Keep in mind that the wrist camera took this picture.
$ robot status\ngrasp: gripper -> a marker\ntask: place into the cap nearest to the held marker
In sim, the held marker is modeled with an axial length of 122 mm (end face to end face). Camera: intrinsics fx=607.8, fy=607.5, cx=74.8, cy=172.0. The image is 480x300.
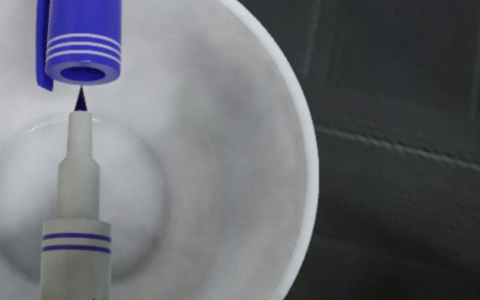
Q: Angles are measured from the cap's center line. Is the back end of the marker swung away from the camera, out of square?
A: No

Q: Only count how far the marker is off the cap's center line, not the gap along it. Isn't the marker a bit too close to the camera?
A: No
